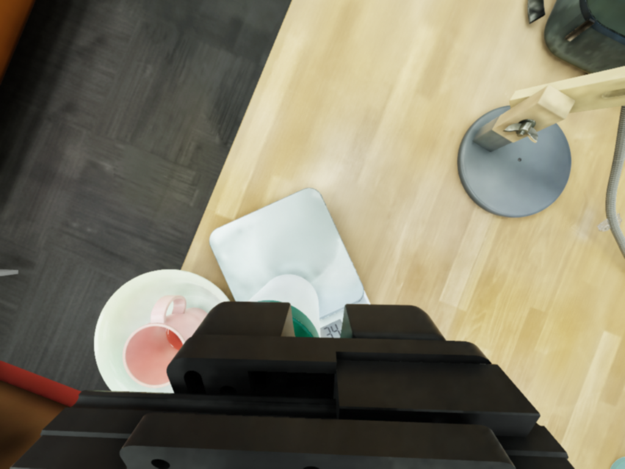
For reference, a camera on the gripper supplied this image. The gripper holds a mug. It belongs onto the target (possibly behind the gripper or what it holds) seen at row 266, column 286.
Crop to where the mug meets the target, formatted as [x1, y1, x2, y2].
[150, 99, 520, 469]
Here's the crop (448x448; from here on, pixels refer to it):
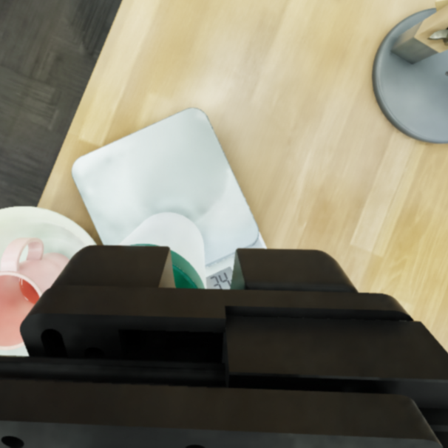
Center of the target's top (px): (165, 202)
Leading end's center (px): (168, 246)
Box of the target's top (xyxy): [64, 101, 265, 304]
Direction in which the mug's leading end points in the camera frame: [0.05, -0.06, 1.00]
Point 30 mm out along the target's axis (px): (161, 207)
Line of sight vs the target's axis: 10.8°
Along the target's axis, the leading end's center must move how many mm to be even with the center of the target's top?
Can't tell exactly from nearly end-on: about 0 to 20 mm. A side view would help.
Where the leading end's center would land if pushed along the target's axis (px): (170, 241)
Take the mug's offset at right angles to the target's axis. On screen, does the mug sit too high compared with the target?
No
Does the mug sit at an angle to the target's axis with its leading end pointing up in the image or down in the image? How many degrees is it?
Up, 4.0°
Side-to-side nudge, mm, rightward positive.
-4.5 mm
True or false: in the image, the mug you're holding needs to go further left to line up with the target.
True
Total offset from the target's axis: 38.7 mm
